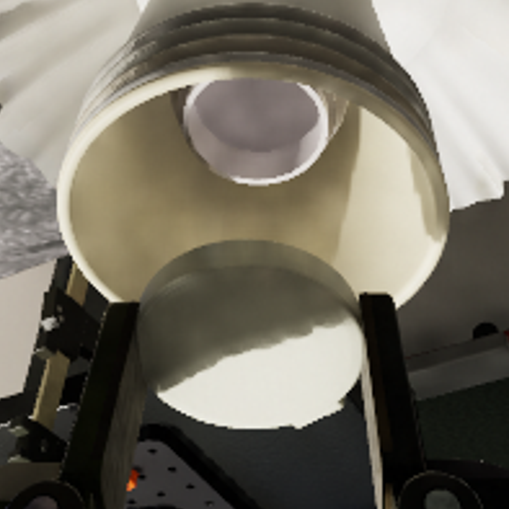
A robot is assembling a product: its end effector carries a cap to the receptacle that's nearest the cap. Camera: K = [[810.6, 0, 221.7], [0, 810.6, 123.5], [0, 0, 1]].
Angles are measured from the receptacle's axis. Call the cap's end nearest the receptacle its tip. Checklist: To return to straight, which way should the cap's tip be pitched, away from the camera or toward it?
The tip should be pitched 5.8° toward the camera.
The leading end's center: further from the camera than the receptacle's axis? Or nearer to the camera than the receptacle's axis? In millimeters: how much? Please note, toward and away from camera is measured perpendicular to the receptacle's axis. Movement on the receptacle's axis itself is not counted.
Nearer, 0.3 mm
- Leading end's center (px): [248, 324]
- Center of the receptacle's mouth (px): [249, 228]
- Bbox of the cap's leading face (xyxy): [137, 237, 362, 399]
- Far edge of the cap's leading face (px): [246, 399]
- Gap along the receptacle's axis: 26.3 mm
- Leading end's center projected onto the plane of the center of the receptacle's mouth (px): [252, 227]
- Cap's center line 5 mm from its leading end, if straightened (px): [248, 345]
